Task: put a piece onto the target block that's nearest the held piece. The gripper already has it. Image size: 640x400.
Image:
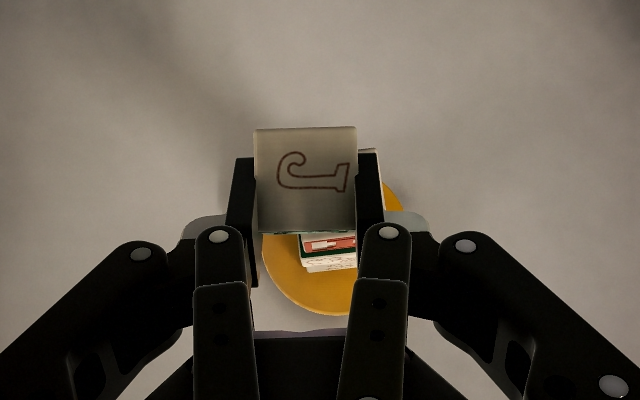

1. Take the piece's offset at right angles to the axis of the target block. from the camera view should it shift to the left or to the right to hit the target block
to the right
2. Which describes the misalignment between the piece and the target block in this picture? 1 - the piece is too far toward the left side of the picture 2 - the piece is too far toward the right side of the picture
1
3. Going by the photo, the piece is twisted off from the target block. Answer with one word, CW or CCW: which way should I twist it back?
CCW
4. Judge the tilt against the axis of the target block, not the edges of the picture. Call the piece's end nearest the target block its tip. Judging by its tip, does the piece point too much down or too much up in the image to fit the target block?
up
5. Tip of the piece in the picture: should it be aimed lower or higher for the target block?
lower
